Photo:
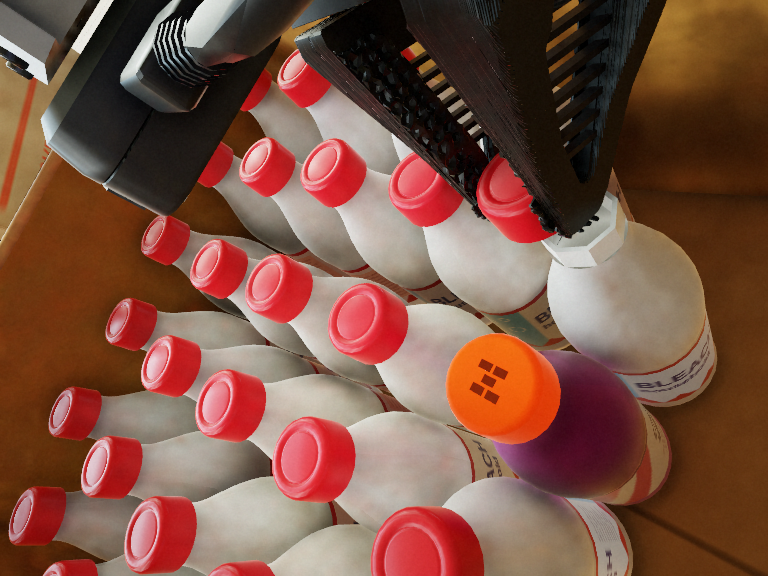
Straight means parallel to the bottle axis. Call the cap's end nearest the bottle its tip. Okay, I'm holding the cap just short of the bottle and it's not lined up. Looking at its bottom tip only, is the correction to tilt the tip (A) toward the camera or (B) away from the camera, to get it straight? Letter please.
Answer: B

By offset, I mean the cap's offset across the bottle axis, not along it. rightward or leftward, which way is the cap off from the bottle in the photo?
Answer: leftward

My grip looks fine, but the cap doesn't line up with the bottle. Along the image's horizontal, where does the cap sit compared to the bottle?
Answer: To the left of it.

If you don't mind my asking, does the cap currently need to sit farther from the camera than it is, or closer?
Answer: closer

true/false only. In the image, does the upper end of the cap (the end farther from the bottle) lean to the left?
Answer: true

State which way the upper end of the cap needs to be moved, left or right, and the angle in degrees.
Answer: Right, 5 degrees

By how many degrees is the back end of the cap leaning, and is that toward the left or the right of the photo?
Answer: 5°, toward the left.
